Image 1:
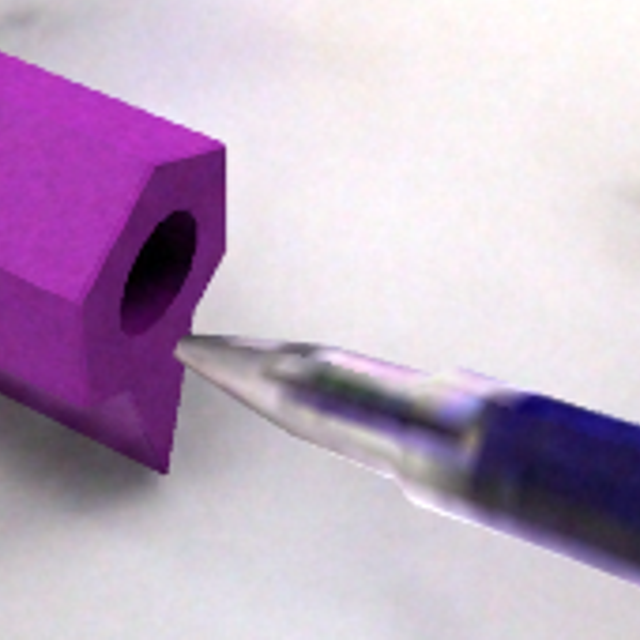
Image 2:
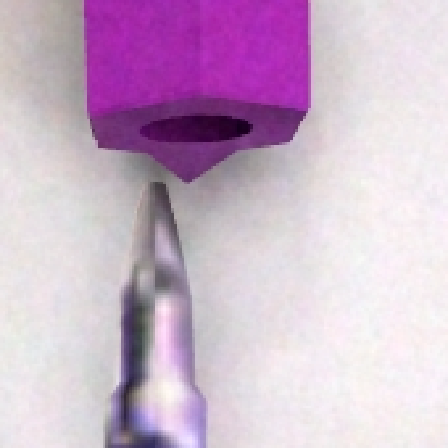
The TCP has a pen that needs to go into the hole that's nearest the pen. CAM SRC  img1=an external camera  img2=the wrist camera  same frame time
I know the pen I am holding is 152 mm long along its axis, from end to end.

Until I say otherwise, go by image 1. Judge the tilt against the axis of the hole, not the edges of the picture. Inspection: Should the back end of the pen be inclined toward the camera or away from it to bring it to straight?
The back end should be inclined 8° away from the camera.
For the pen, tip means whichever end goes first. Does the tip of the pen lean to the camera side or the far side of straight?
It leans to the far side, by 8°.
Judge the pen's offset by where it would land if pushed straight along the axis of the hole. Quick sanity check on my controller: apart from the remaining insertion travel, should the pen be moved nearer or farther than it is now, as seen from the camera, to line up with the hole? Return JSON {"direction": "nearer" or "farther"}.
{"direction": "farther"}
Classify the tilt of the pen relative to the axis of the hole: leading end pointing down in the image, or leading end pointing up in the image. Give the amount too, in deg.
5 deg down
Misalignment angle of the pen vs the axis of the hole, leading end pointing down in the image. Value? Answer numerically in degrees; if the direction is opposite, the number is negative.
5
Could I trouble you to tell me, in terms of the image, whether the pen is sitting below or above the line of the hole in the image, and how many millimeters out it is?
Below, 5.1 mm
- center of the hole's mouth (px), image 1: (159, 274)
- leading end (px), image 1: (183, 347)
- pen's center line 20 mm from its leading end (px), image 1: (375, 412)
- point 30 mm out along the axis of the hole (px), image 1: (447, 404)
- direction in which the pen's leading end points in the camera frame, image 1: [-0.84, -0.21, 0.50]
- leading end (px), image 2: (154, 185)
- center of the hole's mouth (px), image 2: (195, 130)
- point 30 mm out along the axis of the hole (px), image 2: (200, 386)
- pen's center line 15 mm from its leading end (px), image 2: (155, 308)
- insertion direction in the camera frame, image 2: [-0.02, -1.00, -0.09]
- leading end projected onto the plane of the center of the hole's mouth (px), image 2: (153, 135)
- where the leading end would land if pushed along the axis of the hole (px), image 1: (130, 322)
